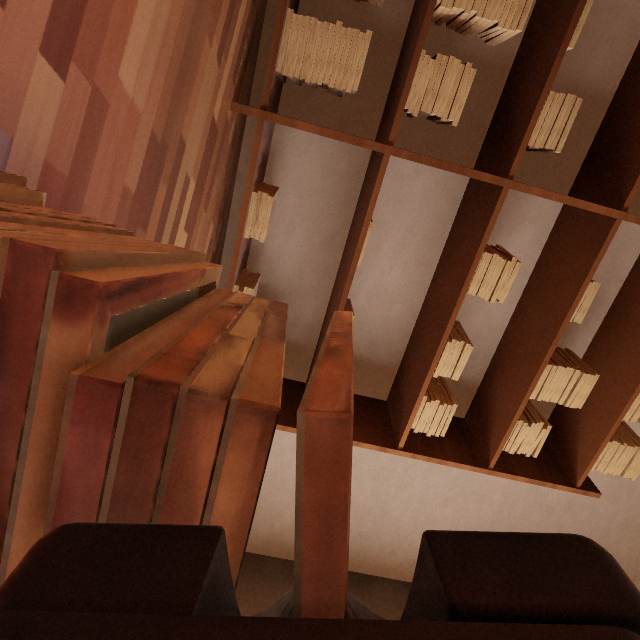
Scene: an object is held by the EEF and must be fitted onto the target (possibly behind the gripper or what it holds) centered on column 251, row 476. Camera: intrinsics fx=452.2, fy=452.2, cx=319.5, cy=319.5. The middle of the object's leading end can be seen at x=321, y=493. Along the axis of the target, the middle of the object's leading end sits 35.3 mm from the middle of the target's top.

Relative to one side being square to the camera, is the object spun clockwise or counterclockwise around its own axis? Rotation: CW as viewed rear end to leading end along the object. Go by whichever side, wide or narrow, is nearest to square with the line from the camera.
counterclockwise
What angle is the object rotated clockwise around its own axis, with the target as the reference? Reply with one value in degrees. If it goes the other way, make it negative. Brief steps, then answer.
Across its leading end, its midline runs from x=317, y=636 to x=325, y=336
Matched to the target, that would run from x=317, y=634 to x=324, y=336
So it's rolled about 1° clockwise
Answer: 1
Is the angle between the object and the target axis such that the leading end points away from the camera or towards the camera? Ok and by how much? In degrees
away, 13°
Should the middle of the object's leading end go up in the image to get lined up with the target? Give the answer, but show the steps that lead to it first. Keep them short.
Leading end at x=321, y=493, target at x=251, y=476
Gap along the axis ≈ 35.3 mm
Pushed straight on, it lands at x=251, y=479
Its miss has a component of 2.5 px down in the image
Scale that way ≈ 2.07 px/mm
Offset = 2.5 / 2.07 = 1.2 mm
Answer: yes
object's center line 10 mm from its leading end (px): x=341, y=494
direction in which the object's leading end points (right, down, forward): [-1.00, -0.03, 0.07]
